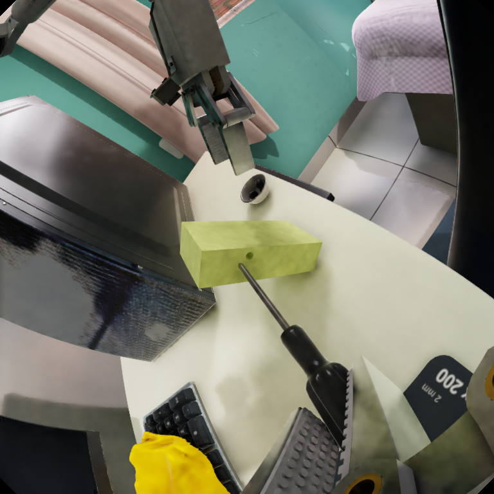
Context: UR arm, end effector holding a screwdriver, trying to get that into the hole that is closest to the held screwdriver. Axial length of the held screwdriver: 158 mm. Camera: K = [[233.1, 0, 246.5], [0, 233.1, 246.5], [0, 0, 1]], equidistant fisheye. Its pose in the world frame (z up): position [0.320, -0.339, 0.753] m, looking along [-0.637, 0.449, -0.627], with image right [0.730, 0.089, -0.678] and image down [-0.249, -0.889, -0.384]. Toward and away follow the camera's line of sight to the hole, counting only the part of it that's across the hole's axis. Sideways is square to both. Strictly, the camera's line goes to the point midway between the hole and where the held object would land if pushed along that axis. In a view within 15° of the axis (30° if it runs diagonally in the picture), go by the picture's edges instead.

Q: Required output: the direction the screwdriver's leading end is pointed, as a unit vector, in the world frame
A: [-0.68, 0.74, -0.03]
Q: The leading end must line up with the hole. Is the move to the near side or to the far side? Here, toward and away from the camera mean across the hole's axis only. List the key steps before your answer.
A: Leading end at (237,260), hole at (249,255)
Gap along the axis ≈ 1.9 mm
Pushed straight in, it lands at (236,259)
Its miss has a component of 7.0 px to the near side
Scale that way ≈ 1.14 px/mm
Offset = 7.0 / 1.14 = 6.1 mm
Answer: Far side
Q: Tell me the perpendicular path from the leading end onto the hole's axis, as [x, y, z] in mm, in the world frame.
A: [4.4, 4.7, -7.9]
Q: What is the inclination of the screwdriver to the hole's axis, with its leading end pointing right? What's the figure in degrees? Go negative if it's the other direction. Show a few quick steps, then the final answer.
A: Leading end at (237,260)
50 mm back along its center line: (275,312)
If it were straight, that would be at (281,307)
The difference has a component of 7.7 px left
At about 1.99 px/mm, that's 7.7 / 1.99 = 3.9 mm
Its tail end leans asin(3.9 / 50) = 4° that way, so its leading end points right
Answer: 4
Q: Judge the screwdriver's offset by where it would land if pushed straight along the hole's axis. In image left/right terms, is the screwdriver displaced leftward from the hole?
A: Yes
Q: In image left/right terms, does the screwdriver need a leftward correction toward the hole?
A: No
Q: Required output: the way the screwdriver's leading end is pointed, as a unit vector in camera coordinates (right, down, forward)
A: [-0.41, -0.47, 0.78]
